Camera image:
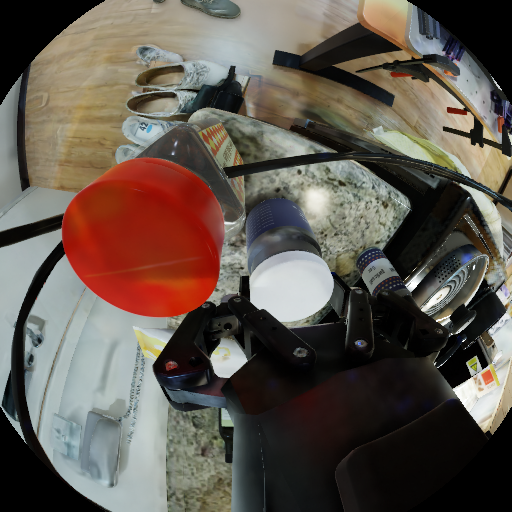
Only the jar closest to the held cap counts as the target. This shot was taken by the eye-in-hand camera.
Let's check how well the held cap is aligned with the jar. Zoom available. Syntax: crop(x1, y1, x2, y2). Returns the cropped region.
crop(230, 220, 360, 350)
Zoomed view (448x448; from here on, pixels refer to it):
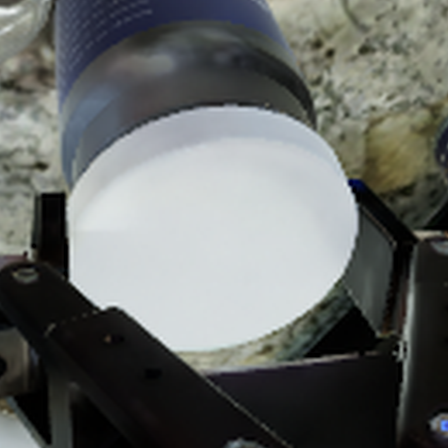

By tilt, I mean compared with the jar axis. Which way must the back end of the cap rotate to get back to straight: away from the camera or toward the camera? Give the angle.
Away from the camera, 7°

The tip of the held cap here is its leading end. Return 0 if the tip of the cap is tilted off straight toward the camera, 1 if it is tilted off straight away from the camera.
1

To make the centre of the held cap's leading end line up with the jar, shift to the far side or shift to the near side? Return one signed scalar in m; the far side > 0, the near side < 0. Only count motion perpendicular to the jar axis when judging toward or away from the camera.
-0.004

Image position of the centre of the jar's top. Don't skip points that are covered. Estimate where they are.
(202, 198)

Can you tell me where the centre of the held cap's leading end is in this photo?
(207, 226)

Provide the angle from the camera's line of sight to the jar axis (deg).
49 degrees

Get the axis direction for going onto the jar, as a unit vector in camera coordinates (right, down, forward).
[-0.07, -0.65, 0.76]

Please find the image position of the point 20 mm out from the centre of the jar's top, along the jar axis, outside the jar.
(219, 267)

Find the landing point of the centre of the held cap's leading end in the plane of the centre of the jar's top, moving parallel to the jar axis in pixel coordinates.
(203, 208)

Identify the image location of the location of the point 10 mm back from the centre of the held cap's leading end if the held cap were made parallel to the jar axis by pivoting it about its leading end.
(215, 260)
